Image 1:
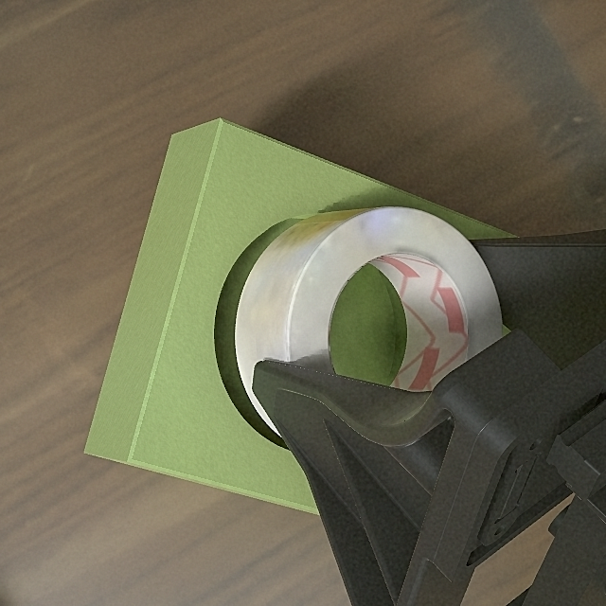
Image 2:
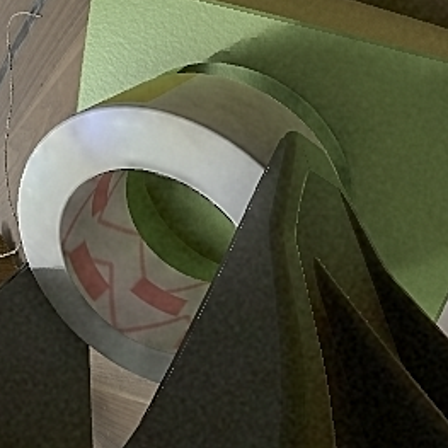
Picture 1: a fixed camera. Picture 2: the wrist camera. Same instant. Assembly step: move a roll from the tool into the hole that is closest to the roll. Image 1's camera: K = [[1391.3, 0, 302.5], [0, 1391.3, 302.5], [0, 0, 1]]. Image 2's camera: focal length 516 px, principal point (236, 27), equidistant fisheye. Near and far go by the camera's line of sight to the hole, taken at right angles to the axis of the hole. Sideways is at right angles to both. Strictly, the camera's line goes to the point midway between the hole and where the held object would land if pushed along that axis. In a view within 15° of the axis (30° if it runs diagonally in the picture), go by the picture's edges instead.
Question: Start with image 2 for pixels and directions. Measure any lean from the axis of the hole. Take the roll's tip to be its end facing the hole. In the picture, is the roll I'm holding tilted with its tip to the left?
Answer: Yes

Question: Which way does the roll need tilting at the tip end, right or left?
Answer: Right

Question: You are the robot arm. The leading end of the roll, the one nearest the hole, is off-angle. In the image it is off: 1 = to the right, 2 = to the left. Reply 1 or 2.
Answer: 2
